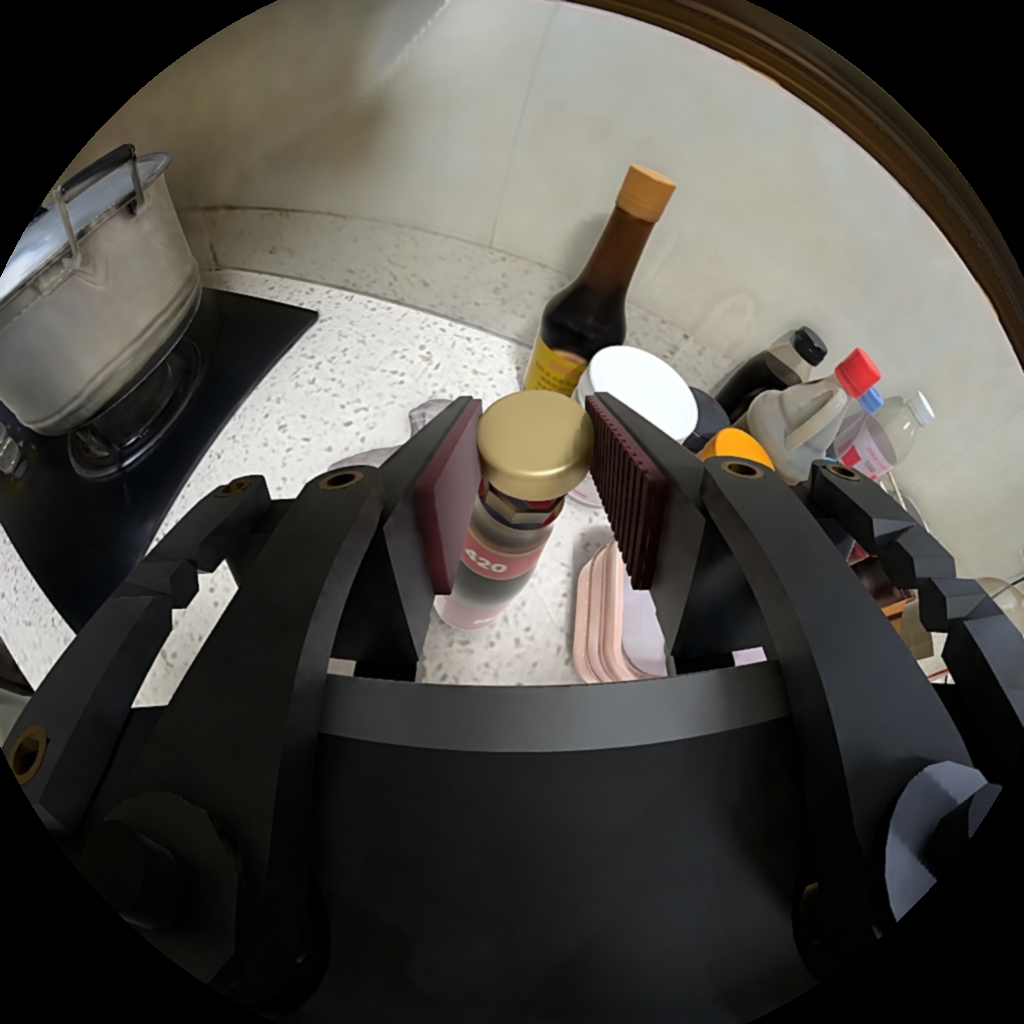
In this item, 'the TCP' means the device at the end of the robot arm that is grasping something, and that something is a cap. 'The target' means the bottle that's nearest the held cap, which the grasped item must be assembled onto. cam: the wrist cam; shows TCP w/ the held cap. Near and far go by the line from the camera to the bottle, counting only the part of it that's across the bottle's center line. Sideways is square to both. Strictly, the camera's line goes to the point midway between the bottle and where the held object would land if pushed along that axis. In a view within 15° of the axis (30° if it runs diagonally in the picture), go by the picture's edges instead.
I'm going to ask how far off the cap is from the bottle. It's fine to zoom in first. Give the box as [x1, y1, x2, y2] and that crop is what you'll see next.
[450, 400, 640, 590]
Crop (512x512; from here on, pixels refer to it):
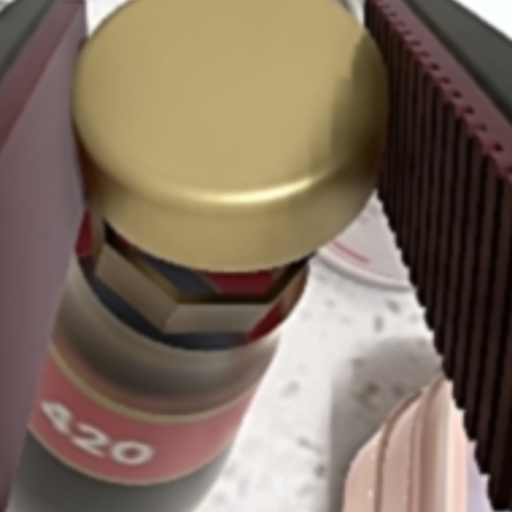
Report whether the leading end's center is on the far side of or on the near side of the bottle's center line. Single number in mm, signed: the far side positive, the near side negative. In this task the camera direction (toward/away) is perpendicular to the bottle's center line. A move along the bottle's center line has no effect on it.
1.6
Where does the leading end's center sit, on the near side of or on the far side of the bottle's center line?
far side
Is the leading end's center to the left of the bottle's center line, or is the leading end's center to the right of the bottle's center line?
left
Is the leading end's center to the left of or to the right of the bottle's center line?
left
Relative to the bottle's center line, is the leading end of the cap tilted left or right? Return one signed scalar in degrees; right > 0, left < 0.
17
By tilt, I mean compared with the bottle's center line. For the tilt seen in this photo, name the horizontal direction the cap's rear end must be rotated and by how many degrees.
Right, 17°
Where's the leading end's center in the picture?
[230, 146]
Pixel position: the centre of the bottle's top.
[212, 202]
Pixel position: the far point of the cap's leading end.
[280, 46]
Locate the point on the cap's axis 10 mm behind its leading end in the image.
[229, 85]
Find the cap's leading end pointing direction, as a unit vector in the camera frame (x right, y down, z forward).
[0.06, 0.51, 0.86]
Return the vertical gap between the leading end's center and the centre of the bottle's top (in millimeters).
9.4 mm
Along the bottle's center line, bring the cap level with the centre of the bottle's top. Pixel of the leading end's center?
[210, 188]
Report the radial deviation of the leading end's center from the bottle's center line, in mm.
1.9 mm
